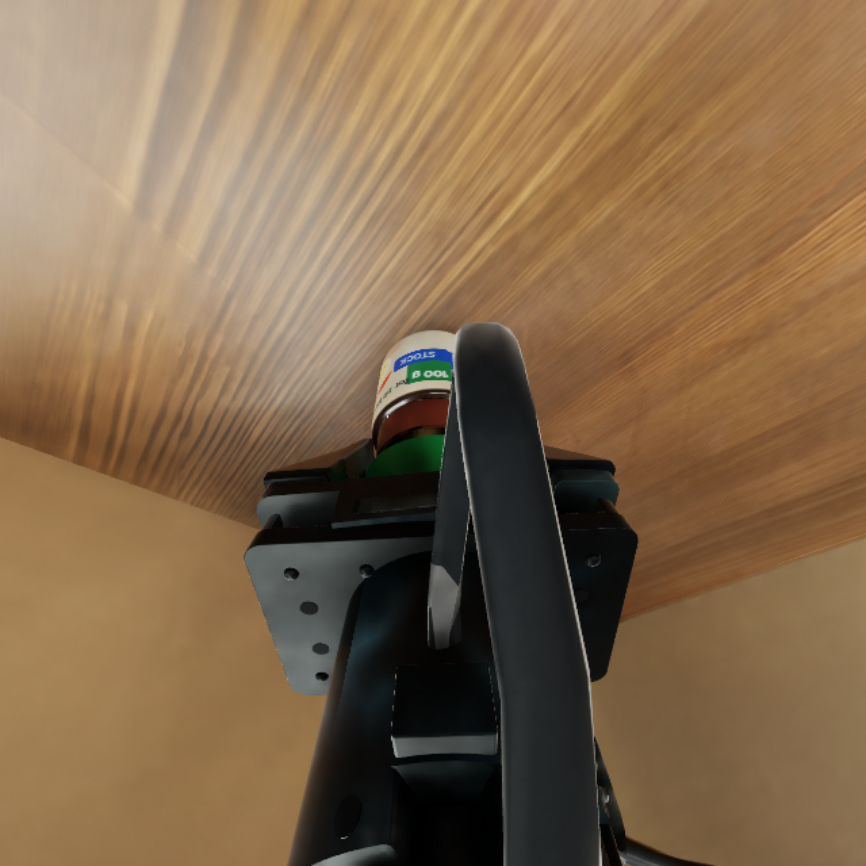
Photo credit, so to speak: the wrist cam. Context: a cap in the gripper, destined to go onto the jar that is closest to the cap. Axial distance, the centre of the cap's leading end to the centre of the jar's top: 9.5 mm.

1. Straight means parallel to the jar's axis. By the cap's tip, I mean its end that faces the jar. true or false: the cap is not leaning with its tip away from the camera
true
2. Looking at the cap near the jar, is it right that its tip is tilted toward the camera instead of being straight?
Yes
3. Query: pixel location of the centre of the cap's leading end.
(437, 483)
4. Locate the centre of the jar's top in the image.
(435, 469)
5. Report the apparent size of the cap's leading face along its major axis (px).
143
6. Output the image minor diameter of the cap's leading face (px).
86
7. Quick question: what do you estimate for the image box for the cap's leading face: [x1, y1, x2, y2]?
[366, 434, 508, 520]
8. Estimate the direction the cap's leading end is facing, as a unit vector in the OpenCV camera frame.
[-0.02, -0.72, 0.69]
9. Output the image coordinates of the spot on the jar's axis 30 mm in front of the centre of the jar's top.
(436, 521)
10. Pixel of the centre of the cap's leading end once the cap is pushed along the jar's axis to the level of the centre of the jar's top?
(437, 468)
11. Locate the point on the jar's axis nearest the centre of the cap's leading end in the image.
(435, 484)
